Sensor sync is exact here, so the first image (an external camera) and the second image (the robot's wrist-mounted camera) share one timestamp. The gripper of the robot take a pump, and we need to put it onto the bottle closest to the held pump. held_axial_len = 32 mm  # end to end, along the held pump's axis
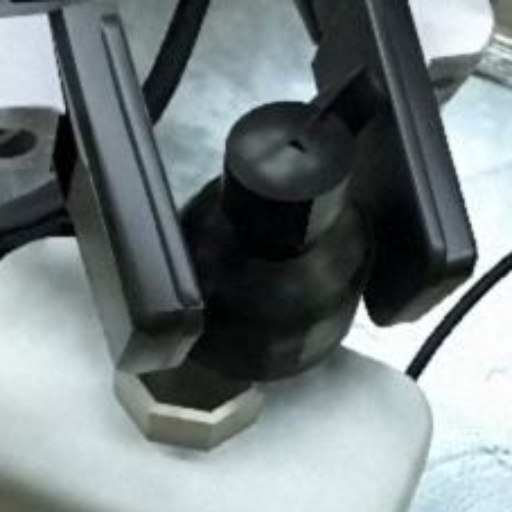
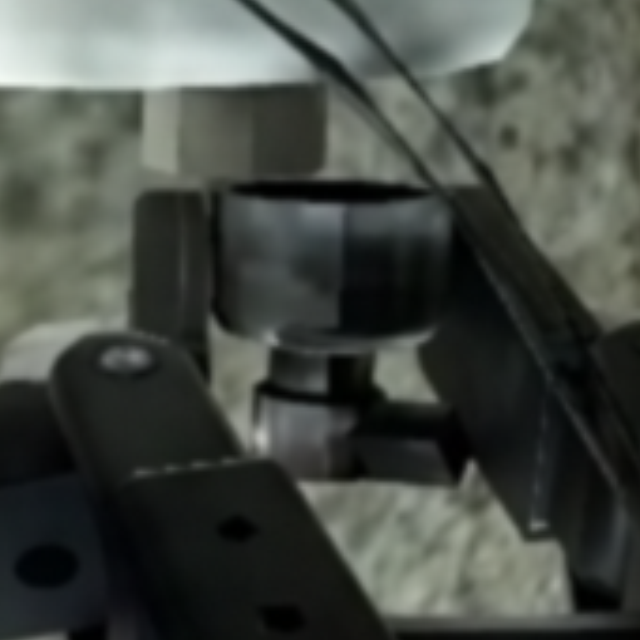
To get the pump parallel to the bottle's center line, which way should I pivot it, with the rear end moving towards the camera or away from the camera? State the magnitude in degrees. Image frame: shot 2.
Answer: 0°
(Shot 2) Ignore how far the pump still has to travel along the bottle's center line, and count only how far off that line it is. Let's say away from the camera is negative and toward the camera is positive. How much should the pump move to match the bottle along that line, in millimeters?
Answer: -2.9 mm
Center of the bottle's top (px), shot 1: [196, 351]
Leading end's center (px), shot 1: [262, 301]
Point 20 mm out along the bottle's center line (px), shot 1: [208, 262]
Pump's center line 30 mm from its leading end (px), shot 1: [291, 152]
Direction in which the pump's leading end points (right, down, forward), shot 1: [-0.19, 0.50, 0.84]
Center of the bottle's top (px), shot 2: [234, 166]
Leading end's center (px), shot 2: [330, 185]
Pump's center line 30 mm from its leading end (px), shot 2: [315, 461]
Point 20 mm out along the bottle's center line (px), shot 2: [229, 347]
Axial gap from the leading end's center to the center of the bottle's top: 1.3 mm
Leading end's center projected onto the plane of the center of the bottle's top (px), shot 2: [331, 173]
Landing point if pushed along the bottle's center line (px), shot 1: [261, 306]
